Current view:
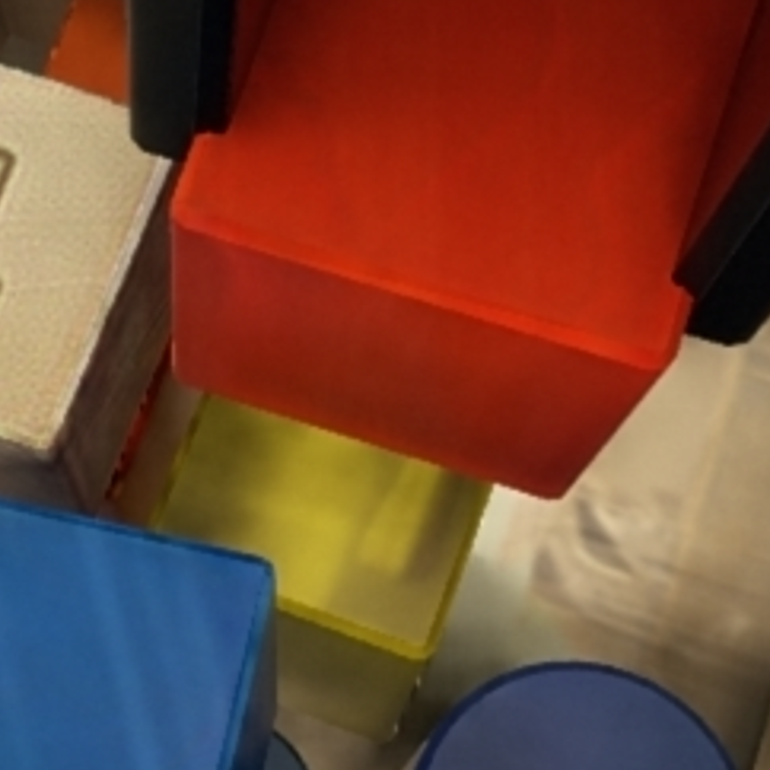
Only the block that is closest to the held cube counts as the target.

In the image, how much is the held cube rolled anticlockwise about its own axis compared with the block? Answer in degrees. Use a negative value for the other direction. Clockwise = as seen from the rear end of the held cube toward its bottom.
3
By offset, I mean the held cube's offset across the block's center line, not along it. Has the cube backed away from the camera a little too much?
Yes
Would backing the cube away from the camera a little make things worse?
Yes
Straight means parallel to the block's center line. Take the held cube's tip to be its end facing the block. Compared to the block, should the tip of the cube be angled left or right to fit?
Right.
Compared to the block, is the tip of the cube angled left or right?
Left.
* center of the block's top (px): [334, 465]
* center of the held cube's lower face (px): [420, 266]
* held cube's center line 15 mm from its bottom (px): [452, 170]
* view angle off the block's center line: 17°
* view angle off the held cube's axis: 25°
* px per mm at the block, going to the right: 11.1
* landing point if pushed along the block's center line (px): [389, 420]
